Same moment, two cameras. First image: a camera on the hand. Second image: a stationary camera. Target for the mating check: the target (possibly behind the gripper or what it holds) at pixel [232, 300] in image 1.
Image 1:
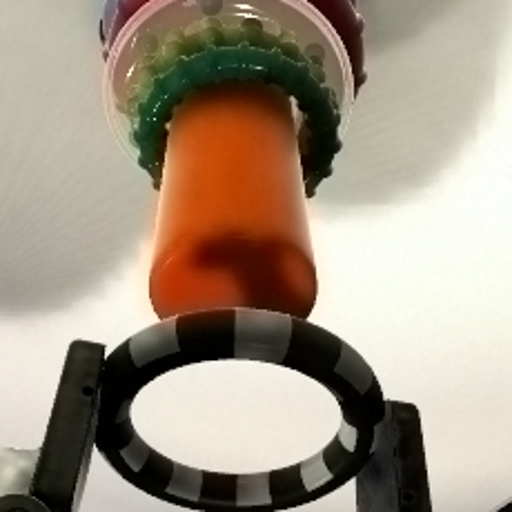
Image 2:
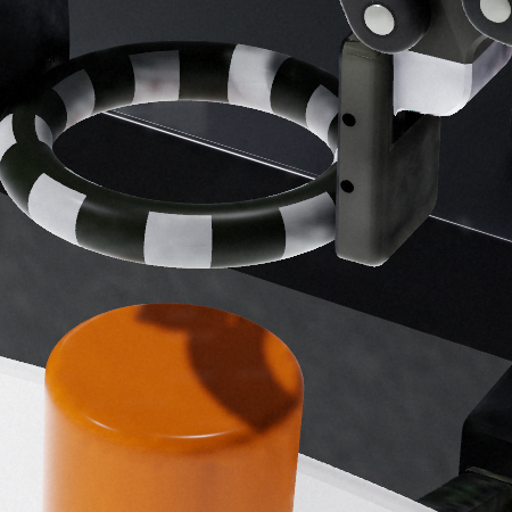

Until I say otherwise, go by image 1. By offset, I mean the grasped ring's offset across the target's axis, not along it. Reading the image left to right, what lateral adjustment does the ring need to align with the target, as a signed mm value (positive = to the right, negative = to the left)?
-1 mm
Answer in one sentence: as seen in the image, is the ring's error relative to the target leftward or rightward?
Its error is rightward.
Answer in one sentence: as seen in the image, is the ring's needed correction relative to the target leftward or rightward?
Its needed correction is leftward.
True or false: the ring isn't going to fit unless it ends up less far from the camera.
False
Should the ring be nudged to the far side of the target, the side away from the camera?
Yes
